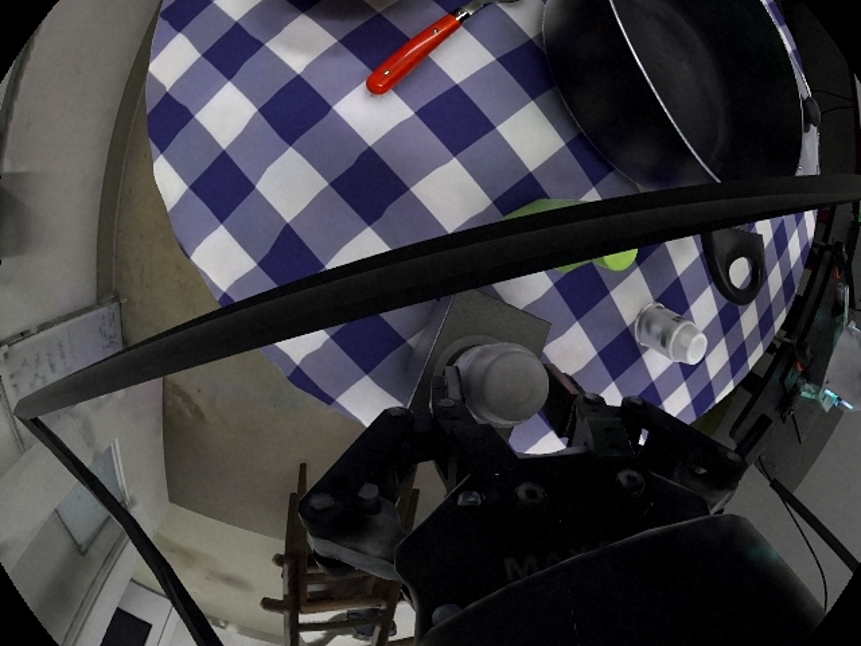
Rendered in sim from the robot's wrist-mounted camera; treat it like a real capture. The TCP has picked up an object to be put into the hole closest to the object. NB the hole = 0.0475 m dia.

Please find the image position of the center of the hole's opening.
(478, 381)
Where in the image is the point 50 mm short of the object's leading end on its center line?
(506, 385)
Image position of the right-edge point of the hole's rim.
(514, 380)
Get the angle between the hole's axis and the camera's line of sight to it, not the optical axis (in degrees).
14°
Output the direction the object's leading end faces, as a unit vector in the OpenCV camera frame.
[0.00, 0.15, 0.99]
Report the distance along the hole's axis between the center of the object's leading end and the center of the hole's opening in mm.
Can't tell exactly when looking along the axis: roughly 4 to 26 mm. A look from the side would help.
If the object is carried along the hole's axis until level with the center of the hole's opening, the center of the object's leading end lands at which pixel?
(482, 382)
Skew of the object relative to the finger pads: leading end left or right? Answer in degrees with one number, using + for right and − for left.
0
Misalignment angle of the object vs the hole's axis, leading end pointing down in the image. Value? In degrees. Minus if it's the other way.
1
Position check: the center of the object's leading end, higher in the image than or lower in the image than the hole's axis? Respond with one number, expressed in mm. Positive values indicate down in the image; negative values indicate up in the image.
0.6
